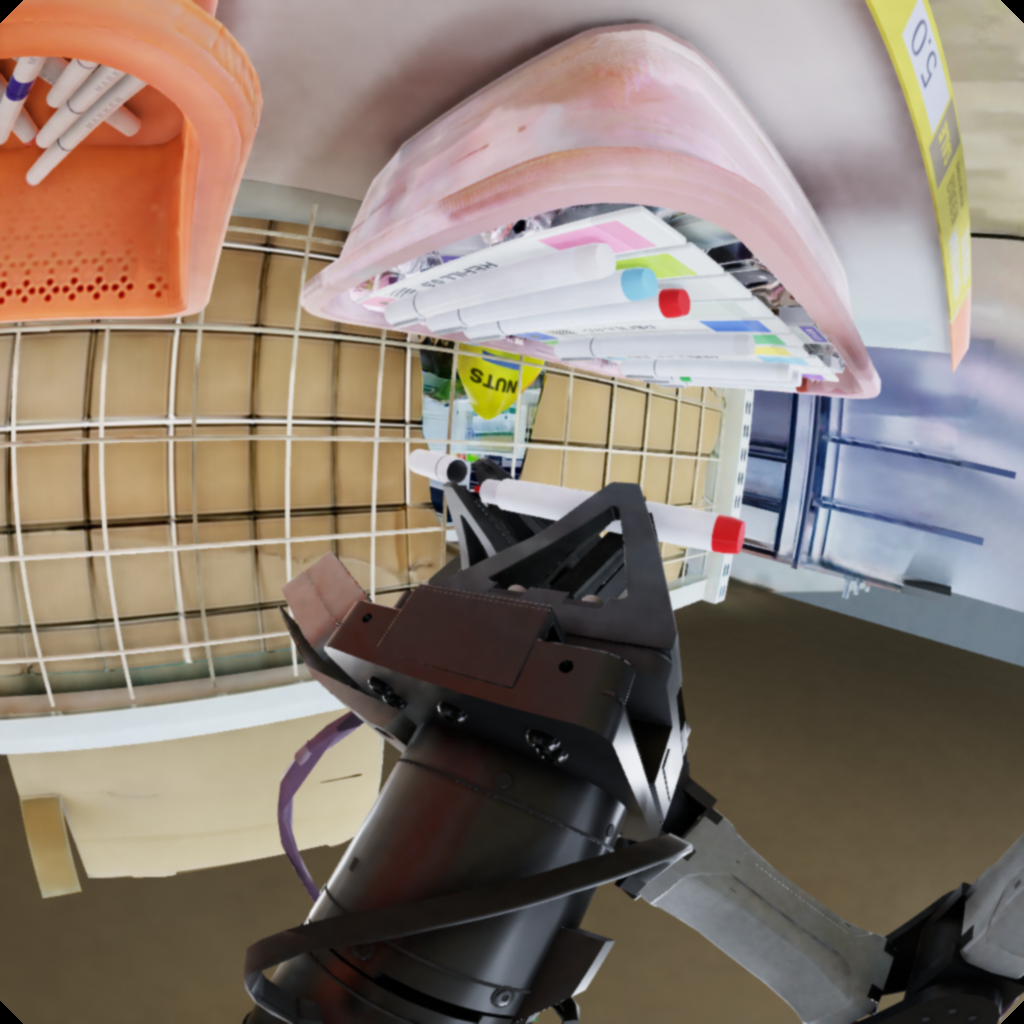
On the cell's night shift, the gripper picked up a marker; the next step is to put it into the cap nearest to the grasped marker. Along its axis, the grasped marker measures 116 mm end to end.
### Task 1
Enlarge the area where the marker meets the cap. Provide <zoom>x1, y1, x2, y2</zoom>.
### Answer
<zoom>410, 430, 540, 560</zoom>
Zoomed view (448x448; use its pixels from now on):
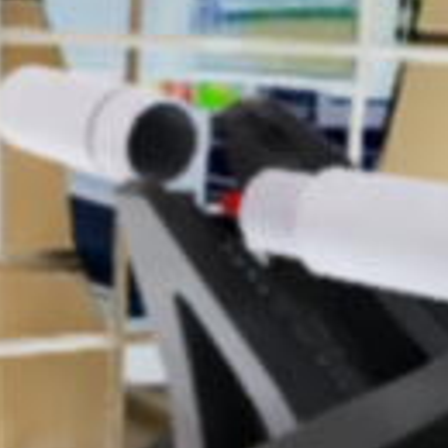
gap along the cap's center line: 20.2 mm
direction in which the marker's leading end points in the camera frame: [-0.78, -0.16, 0.61]
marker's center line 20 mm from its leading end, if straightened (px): (315, 231)
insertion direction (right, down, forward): [-0.62, -0.21, 0.76]

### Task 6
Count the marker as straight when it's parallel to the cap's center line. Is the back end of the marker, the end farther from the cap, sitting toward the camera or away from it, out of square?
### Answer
Away from it

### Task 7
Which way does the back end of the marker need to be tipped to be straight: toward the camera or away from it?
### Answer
The back end needs to be tipped toward the camera.
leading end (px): (222, 201)

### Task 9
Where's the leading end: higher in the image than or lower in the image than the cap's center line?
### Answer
lower

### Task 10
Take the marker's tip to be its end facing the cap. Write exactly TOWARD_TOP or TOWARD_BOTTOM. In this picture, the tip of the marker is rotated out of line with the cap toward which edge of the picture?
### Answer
TOWARD_BOTTOM

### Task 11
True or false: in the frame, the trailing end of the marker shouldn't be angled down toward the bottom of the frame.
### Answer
False
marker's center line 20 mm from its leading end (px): (342, 223)
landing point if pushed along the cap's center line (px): (141, 176)
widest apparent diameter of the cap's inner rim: 83 px
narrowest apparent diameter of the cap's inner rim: 69 px

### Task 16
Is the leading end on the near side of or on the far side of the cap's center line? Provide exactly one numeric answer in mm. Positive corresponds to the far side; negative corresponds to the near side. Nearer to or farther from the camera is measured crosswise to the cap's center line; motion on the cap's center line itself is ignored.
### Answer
-1.8
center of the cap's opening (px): (162, 143)
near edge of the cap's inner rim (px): (128, 133)
